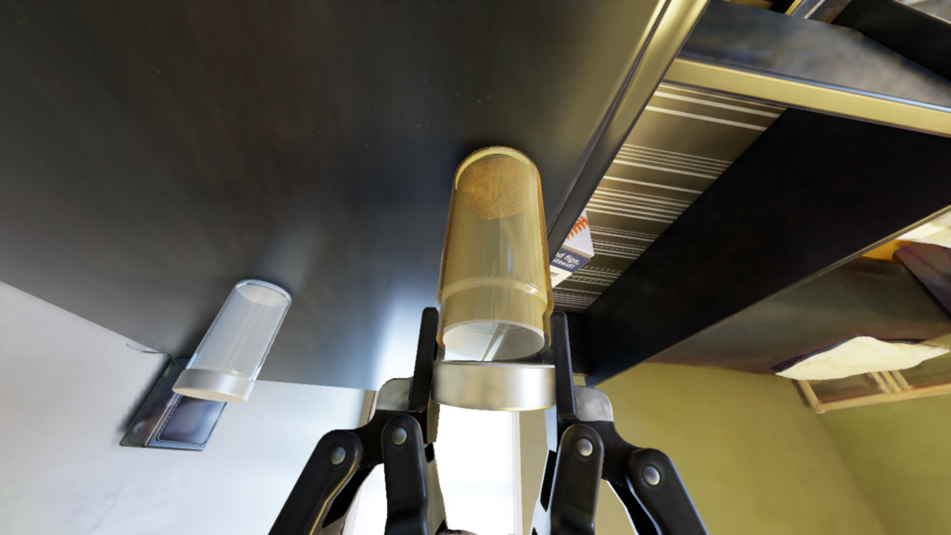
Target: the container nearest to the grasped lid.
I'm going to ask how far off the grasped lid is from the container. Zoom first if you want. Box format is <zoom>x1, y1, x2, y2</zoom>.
<zoom>400, 250, 620, 470</zoom>
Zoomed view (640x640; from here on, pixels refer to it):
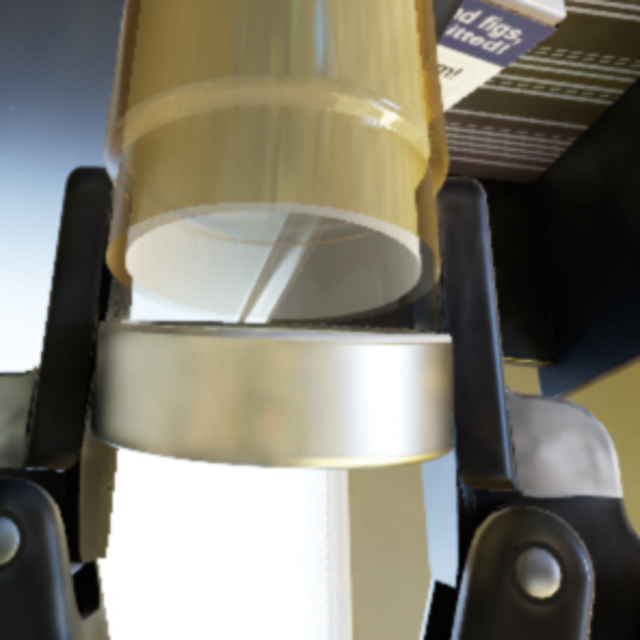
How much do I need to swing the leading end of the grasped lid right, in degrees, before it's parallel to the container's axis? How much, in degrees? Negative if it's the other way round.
0
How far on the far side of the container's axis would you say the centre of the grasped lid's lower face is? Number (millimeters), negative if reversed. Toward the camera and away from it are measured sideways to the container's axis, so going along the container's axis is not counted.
11.4
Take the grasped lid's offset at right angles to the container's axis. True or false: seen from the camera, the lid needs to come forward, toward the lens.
True
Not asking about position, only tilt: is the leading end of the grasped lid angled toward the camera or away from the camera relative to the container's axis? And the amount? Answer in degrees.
toward, 19°
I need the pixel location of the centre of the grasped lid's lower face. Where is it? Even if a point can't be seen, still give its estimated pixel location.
(272, 326)
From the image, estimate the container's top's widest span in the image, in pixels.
337 px
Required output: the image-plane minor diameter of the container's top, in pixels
151 px
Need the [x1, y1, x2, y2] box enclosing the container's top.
[106, 98, 443, 249]
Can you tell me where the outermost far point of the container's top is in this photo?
(272, 250)
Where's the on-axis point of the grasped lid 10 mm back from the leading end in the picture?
(271, 410)
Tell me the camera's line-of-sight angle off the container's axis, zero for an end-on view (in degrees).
64°
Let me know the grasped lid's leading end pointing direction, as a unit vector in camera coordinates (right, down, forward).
[0.03, -0.96, 0.28]
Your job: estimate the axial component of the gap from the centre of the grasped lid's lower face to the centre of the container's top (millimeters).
14.1 mm
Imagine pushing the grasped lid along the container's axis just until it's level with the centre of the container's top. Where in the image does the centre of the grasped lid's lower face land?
(274, 223)
